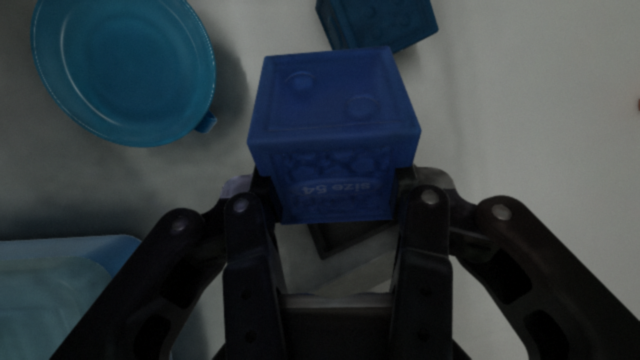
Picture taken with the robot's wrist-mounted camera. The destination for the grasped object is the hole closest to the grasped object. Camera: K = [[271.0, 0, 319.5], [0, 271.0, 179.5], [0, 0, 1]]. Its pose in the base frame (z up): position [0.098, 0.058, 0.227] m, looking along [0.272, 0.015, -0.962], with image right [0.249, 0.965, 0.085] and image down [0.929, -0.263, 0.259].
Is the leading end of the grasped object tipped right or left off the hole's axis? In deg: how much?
13 degrees left
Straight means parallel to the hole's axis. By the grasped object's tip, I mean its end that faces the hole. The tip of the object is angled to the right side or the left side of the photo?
It is angled to the left side.
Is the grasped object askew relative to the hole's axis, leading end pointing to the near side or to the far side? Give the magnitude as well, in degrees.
4 degrees to the far side
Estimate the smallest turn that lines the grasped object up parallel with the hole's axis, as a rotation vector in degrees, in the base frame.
[8, -3, 11]
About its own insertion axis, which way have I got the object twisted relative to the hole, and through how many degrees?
Clockwise, through 19 degrees.
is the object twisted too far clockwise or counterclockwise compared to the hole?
clockwise
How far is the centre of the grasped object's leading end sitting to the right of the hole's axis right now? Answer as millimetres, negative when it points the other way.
-5.1
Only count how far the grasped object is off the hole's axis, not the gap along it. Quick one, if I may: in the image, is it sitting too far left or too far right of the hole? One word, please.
left
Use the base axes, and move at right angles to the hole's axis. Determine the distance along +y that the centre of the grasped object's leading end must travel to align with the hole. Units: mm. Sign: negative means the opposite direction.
4.9
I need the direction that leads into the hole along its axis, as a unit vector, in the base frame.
[0.83, 0.16, -0.53]
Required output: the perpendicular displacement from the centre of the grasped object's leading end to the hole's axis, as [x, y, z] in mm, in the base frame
[-1.5, 4.9, -0.9]
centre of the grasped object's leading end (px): x=334, y=177
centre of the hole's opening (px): x=351, y=191
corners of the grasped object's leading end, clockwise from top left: x=286, y=144, x=378, y=137, x=397, y=220, x=279, y=227
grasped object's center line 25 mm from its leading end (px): x=332, y=142
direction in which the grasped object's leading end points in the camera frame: [0.08, 0.62, 0.78]
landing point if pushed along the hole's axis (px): x=343, y=196
